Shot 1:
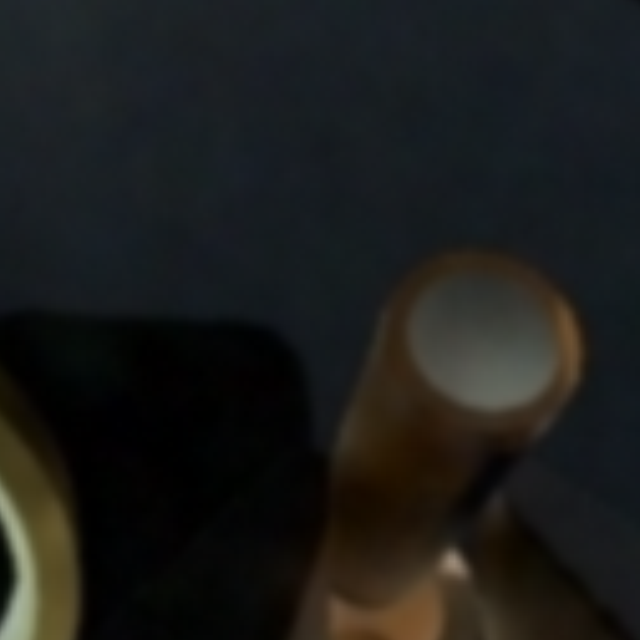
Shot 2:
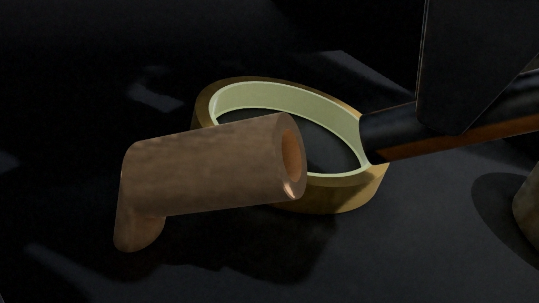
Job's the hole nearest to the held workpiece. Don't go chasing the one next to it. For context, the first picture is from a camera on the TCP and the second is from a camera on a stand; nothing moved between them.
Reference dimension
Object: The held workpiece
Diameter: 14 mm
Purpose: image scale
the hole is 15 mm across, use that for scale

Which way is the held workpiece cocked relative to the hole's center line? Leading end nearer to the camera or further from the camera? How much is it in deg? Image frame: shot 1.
3 degrees further

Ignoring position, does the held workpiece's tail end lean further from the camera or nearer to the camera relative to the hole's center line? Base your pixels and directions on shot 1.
Nearer

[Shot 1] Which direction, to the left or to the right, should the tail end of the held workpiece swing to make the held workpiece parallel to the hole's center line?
Left

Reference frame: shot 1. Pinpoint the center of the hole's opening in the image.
(381, 610)

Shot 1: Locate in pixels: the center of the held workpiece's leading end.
(368, 548)

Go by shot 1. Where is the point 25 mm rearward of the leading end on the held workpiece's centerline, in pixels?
(413, 466)

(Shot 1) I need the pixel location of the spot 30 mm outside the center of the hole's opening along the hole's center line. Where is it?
(419, 513)

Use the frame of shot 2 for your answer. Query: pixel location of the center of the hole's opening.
(292, 155)

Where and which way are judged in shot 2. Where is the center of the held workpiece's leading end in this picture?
(362, 141)

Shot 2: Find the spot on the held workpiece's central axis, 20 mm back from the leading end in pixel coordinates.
(438, 123)

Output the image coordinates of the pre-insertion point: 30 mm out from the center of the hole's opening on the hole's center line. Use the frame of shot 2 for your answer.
(401, 137)

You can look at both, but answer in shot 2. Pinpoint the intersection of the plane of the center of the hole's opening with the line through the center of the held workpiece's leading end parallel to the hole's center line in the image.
(296, 152)

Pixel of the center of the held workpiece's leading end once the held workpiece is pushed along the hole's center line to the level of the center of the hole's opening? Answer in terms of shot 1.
(349, 607)
